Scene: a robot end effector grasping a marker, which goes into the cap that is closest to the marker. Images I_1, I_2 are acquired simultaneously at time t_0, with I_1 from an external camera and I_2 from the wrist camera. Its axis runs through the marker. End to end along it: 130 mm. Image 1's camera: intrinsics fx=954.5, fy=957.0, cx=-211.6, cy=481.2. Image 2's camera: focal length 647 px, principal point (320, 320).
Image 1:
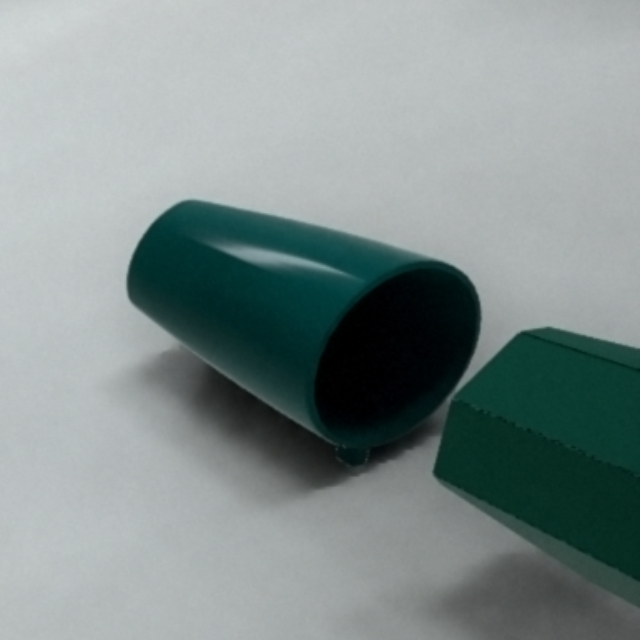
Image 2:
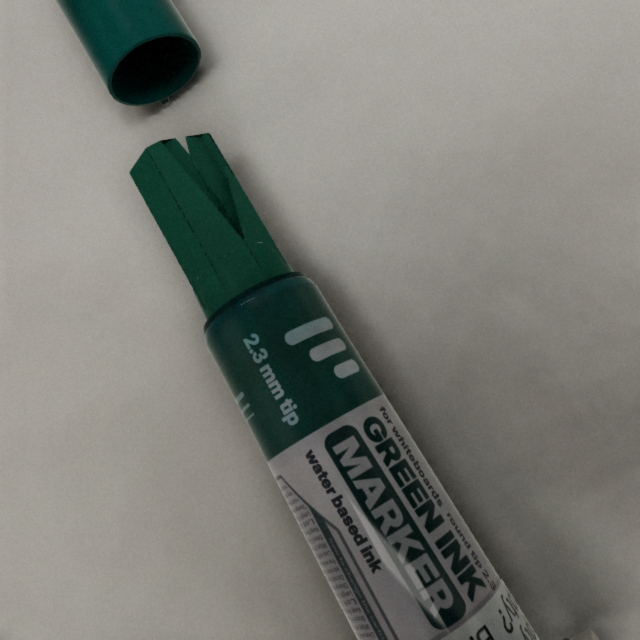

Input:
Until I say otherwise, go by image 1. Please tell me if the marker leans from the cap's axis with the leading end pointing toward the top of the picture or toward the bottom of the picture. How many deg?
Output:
2° down
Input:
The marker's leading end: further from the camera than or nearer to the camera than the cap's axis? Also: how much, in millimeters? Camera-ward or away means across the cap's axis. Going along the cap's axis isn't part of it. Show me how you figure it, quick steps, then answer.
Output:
Image 1: leading end at (527, 421), cap at (393, 359)
Image 2: leading end at (173, 160), cap at (155, 71)
Let g be the gap along the axis, d the offset away from image 1's camera, and s the offset downward in image 1
s ≈ 0.1 mm
In image 1 it looks 9.7 mm out along the axis: 0.77 g + 0.64 d = 9.7
In image 2 it looks -5.1 mm across the axis (right is positive): 0.84 d - 0.54 s = -5.1
Solving: g = 17.6 mm, d = -6.0 mm
=> 6.0 mm nearer
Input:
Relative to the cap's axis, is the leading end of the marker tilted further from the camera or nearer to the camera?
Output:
further
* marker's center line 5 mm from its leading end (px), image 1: (592, 448)
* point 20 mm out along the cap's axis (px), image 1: (605, 456)
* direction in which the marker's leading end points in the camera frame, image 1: [-0.22, -0.42, 0.88]
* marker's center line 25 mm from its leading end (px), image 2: (244, 285)
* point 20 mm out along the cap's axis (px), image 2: (210, 163)
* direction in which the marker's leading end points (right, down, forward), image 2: [-0.50, -0.84, 0.19]
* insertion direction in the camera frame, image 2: [-0.51, -0.85, 0.14]
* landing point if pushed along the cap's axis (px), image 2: (124, 77)
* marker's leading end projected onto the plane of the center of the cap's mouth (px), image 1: (350, 340)
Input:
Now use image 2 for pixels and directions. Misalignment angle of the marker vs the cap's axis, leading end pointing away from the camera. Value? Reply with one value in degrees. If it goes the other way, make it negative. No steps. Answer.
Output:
3
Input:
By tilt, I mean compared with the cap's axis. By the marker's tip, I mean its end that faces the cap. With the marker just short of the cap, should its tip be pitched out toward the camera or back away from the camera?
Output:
Out toward the camera
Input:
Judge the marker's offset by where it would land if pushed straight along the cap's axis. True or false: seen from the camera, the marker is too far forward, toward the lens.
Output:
True
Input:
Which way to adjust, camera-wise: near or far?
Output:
Far.
